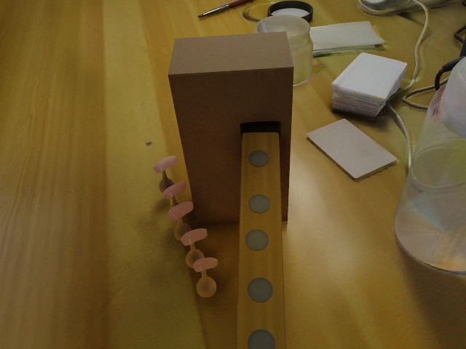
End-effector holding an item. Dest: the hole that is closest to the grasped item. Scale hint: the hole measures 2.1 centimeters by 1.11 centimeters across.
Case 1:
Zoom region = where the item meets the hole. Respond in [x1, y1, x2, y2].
[190, 100, 350, 260]
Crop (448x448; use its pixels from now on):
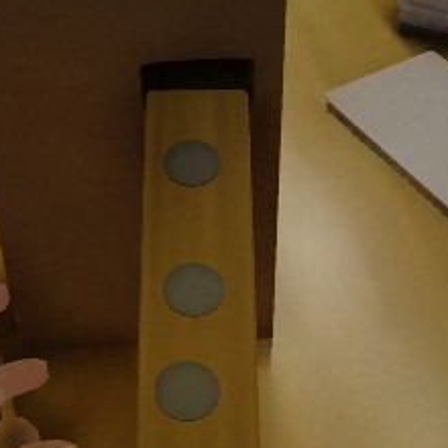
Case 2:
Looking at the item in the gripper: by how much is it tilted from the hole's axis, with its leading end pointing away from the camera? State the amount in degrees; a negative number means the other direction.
-9.9
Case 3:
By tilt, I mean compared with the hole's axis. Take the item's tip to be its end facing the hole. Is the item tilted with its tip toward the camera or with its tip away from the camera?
It's tilted 9.9° with its tip toward the camera.
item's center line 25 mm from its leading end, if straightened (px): [205, 198]
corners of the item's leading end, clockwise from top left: [146, 88], [248, 87], [246, 116], [147, 116]
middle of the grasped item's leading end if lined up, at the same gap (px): [199, 104]
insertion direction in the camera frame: [-0.01, -0.70, 0.72]
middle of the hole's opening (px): [197, 83]
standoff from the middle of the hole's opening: 5.9 mm
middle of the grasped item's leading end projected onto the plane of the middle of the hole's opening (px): [195, 82]
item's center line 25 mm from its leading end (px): [197, 215]
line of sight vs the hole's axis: 38.2°
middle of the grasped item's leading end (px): [197, 102]
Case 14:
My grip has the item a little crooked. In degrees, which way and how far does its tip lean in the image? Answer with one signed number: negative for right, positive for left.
-3.8°
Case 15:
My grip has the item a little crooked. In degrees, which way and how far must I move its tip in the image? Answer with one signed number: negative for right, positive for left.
3.8°
